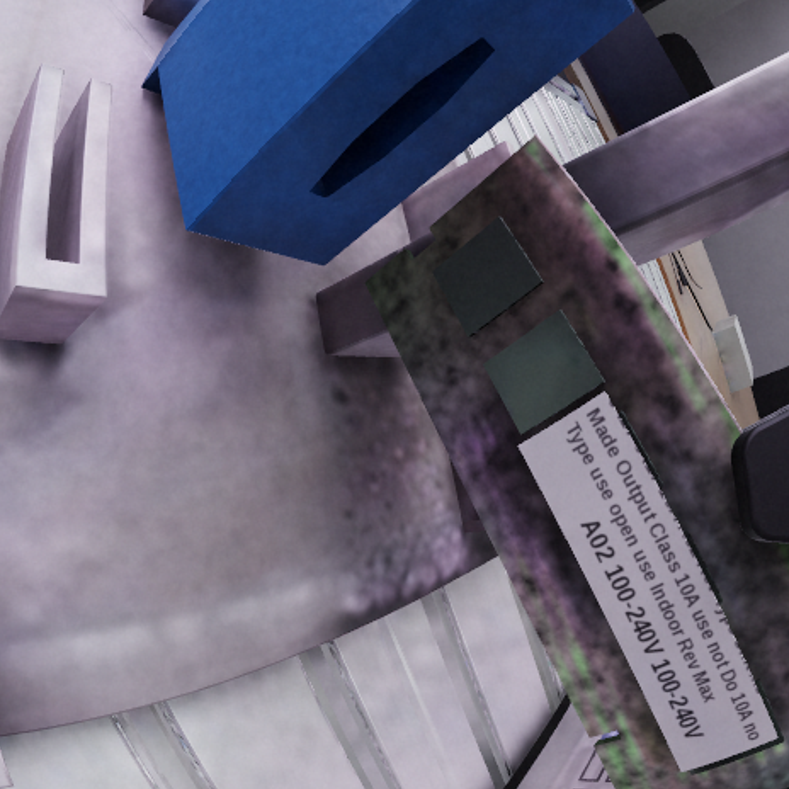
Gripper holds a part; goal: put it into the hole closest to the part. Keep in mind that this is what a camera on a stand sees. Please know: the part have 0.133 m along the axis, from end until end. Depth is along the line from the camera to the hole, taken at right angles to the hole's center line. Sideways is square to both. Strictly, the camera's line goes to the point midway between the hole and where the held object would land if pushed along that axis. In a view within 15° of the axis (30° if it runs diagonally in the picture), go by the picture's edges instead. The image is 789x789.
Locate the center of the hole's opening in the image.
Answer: x=398, y=123
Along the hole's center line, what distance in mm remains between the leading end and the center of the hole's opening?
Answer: 17.5 mm
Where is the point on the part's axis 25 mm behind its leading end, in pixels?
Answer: x=545, y=374
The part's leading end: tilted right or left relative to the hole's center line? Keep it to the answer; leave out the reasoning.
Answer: Left
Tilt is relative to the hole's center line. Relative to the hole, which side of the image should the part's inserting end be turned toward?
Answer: Right
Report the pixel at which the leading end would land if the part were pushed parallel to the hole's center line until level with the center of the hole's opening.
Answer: x=399, y=124
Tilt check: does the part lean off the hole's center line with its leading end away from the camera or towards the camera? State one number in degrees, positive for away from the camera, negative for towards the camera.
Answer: 1
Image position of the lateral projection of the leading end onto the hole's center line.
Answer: x=448, y=212
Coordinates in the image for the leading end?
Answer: x=448, y=213
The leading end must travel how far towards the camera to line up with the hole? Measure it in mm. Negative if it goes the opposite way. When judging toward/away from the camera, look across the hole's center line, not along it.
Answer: 0.3
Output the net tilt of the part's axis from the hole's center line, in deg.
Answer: 3
